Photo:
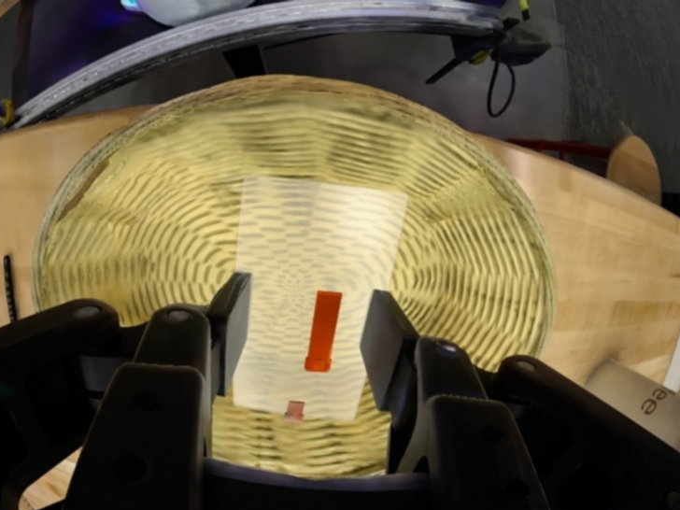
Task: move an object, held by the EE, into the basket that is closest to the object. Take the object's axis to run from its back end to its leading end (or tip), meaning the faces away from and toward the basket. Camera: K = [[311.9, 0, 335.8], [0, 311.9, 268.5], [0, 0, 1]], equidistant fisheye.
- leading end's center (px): (307, 318)

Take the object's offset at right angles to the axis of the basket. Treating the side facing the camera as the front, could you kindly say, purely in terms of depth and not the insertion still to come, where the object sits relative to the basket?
In front of it

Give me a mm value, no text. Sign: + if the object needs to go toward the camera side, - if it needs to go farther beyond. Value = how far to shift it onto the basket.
-11
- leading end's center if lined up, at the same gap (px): (289, 347)
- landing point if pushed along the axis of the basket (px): (307, 314)
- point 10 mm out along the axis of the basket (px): (288, 356)
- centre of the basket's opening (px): (289, 342)

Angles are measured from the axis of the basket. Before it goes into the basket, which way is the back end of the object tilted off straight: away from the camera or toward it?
The back end is tilted 4° away from the camera.

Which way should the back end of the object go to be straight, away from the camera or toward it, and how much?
Toward the camera, 4 degrees.
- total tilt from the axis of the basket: 4°
